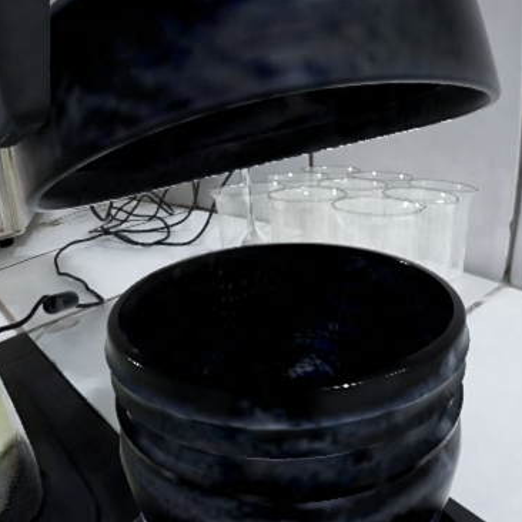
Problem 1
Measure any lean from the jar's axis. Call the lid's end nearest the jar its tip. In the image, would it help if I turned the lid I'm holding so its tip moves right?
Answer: No
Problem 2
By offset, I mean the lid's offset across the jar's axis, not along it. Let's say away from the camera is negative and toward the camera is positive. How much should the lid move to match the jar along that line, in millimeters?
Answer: -2.8 mm
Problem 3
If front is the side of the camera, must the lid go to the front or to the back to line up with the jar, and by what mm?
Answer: To the back, 2.8 mm.
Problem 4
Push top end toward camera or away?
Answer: toward
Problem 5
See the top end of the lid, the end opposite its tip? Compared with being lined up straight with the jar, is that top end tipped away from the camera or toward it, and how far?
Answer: Away from the camera, 10.9 degrees.
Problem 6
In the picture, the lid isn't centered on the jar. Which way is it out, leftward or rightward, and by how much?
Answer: Leftward, 2.3 mm
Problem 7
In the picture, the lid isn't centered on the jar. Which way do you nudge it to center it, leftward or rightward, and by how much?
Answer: Rightward, 2.3 mm
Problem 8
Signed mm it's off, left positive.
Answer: 2.3 mm
